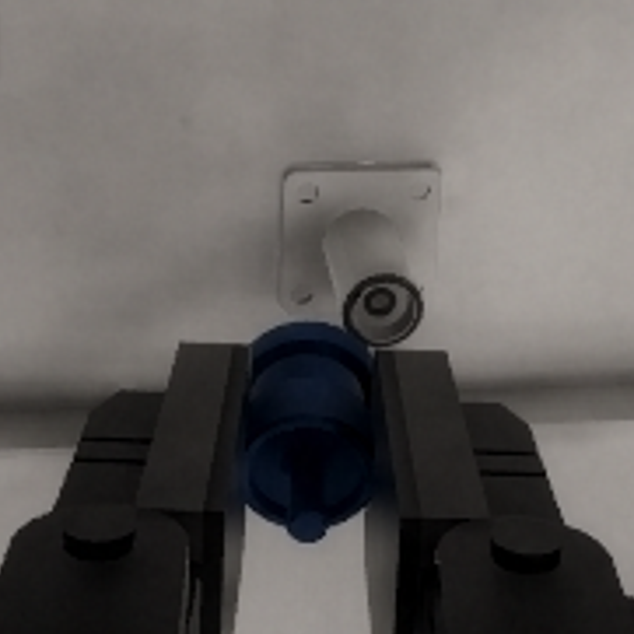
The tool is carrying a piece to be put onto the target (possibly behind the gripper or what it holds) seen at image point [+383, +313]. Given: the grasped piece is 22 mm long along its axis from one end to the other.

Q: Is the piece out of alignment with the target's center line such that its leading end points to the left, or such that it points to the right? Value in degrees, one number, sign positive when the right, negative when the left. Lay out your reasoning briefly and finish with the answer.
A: Leading end at (307, 378)
20 mm back along its center line: (304, 511)
If it were straight, that would be at (334, 500)
The difference has a component of 32.4 px to the left
At about 11.26 px/mm, that's 32.4 / 11.26 = 2.9 mm
Its rear end leans asin(2.9 / 20) = 8° that way, so its leading end points to the right
=> +8
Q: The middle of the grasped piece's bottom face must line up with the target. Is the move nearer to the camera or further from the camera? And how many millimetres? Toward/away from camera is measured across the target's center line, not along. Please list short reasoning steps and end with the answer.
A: Leading end at (307, 378), target at (383, 313)
Gap along the axis ≈ 1.9 mm
Pushed straight on, it lands at (305, 368)
Its miss has a component of 31.6 px further from the camera
Scale that way ≈ 8.43 px/mm
Offset = 31.6 / 8.43 = 3.7 mm
=> nearer, 3.7 mm
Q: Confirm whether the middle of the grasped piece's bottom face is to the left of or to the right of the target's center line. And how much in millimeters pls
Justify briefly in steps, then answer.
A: Leading end at (307, 378), target at (383, 313)
Gap along the axis ≈ 1.9 mm
Pushed straight on, it lands at (305, 368)
Its miss has a component of 90.3 px to the left
Scale that way ≈ 9.86 px/mm
Offset = 90.3 / 9.86 = 9.2 mm
=> left, 9.2 mm
